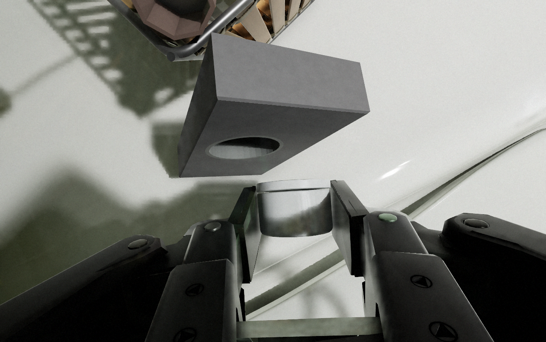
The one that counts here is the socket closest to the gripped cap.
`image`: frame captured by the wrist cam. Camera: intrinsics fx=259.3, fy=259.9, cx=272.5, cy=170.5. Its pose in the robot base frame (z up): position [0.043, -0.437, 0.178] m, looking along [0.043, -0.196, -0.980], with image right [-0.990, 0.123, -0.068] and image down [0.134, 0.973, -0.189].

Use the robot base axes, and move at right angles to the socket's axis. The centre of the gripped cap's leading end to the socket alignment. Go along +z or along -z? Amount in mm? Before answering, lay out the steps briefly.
Move right ≈ -18.8 mm, along [-1.00, 0.00, -0.06]
Move to the far side ≈ 7.4 mm, along [0.06, 0.00, -1.00]
z: -18.8 × -0.06 + 7.4 × -1.0 = -6.3 mm
Answer: -z, 6.3 mm
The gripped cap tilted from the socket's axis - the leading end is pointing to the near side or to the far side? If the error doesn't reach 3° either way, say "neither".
Near side
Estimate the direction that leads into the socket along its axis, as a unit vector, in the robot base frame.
[0.00, -1.00, 0.00]
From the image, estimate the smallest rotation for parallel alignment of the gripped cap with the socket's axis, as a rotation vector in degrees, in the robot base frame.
[5, 0, 4]
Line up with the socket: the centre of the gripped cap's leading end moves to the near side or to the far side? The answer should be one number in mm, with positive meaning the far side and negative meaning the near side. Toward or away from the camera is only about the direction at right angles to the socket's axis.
+7.4
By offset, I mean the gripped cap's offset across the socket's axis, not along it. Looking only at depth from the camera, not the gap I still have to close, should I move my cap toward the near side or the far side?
Toward the far side.
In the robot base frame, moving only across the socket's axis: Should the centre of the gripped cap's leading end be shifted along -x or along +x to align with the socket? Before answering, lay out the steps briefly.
Move right ≈ -18.8 mm, along [-1.00, 0.00, -0.06]
Move to the far side ≈ 7.4 mm, along [0.06, 0.00, -1.00]
x: -18.8 × -1.0 + 7.4 × 0.06 = 19.2 mm
Answer: +x
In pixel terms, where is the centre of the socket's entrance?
(245, 149)
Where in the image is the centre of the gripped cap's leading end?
(292, 182)
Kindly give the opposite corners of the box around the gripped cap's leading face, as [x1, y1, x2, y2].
[255, 178, 329, 184]
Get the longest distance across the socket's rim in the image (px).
71 px
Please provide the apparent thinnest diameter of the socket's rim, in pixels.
21 px
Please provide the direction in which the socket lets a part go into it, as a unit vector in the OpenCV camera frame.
[-0.12, -0.97, 0.20]
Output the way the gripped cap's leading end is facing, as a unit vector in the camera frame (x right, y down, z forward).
[-0.06, -0.99, 0.11]
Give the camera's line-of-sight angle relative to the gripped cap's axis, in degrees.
87°
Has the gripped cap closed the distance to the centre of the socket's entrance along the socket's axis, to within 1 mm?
No
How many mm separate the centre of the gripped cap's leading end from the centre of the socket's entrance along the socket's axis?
18.8 mm
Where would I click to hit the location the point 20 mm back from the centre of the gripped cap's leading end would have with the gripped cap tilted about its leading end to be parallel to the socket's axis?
(299, 231)
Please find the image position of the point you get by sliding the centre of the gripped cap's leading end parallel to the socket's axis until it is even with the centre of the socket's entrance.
(286, 139)
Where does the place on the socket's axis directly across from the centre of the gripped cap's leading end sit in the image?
(249, 189)
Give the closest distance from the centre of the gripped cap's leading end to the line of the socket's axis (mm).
20.2 mm
